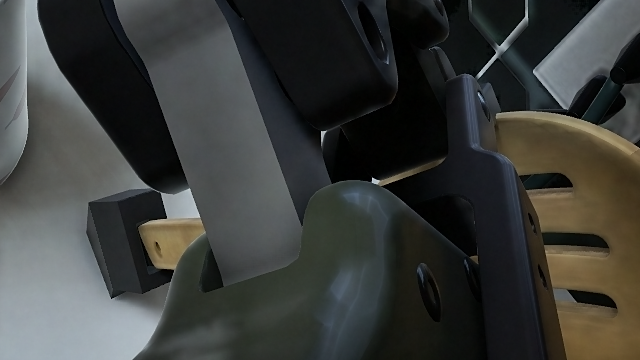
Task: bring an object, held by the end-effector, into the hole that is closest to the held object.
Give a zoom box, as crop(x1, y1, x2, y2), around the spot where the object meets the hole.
crop(110, 200, 250, 340)
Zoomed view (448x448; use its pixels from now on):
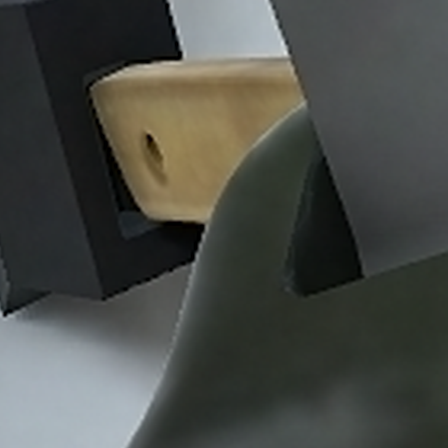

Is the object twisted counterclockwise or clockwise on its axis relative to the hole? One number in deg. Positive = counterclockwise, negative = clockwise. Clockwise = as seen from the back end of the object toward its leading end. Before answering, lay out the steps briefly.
Across its leading end, its midline runs from (103, 86) to (154, 201)
Matched to the hole, that would run from (110, 83) to (147, 204)
So it's rolled about 7° counterclockwise
Answer: 7

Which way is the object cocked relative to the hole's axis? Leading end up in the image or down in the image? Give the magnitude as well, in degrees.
Down, 1°

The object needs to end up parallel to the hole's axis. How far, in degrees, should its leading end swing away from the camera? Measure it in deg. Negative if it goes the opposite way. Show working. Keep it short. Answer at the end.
Leading end at (129, 144)
50 mm back along its center line: (235, 144)
If it were straight, that would be at (293, 154)
The difference has a component of 55.6 px toward the camera
At about 5.75 px/mm, that's 55.6 / 5.75 = 9.7 mm
Its back end leans asin(9.7 / 50) = 11° that way, so its leading end points away from the camera
Answer: -11

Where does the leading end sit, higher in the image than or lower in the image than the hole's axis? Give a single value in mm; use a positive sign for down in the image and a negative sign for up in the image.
-1.1
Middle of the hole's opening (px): (123, 150)
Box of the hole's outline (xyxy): [83, 70, 163, 230]
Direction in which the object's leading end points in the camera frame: [-0.52, 0.08, 0.85]
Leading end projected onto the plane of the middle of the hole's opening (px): (126, 144)
